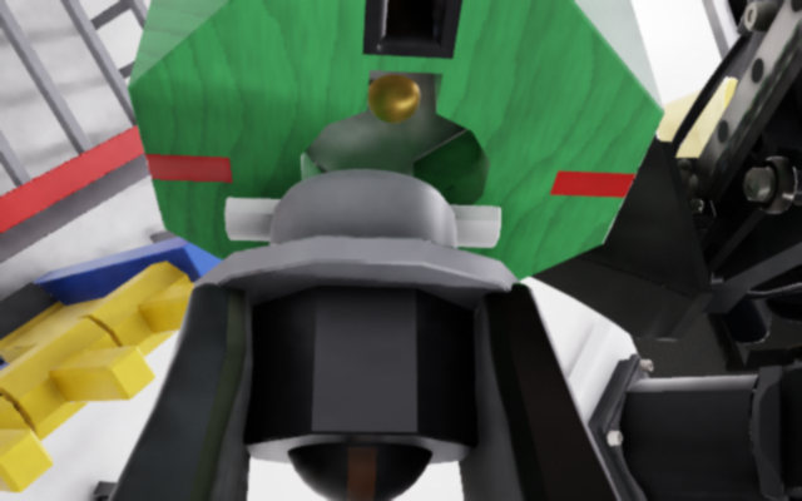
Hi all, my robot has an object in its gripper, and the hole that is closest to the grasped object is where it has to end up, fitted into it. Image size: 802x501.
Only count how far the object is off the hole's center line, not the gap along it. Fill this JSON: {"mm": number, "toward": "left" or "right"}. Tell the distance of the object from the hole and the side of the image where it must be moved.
{"mm": 4.2, "toward": "right"}

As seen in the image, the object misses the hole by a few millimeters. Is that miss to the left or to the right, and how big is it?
To the left, 4.2 mm

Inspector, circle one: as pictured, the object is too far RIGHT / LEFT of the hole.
Left

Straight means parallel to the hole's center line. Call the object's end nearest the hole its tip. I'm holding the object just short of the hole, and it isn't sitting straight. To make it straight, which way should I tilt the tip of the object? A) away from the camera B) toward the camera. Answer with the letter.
A
